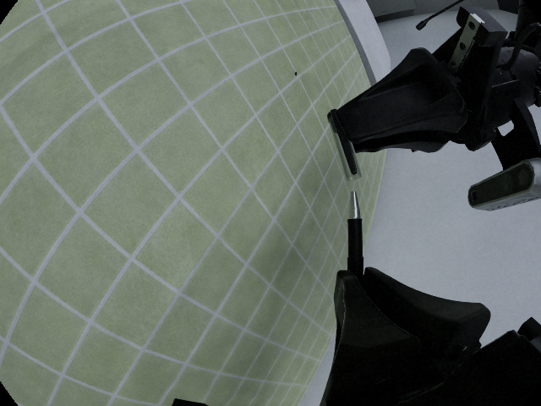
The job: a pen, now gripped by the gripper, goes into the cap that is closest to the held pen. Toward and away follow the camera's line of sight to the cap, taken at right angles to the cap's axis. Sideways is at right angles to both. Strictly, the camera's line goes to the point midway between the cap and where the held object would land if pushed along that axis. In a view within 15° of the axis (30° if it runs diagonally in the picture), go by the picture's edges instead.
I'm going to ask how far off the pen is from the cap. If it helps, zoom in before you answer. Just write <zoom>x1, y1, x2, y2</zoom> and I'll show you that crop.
<zoom>310, 170, 410, 270</zoom>
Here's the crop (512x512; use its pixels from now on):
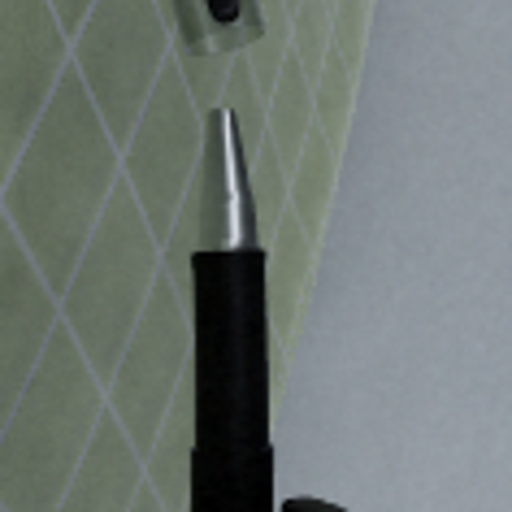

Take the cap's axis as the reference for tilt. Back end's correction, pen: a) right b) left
a

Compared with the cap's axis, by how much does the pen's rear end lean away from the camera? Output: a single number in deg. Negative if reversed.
3

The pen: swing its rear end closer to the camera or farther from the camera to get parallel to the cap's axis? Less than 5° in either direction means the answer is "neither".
neither
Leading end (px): (220, 109)
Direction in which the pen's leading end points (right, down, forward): [-0.02, -0.99, 0.10]
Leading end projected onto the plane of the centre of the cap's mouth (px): (204, 50)
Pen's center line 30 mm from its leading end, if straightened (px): (282, 380)
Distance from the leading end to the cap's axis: 3.1 mm
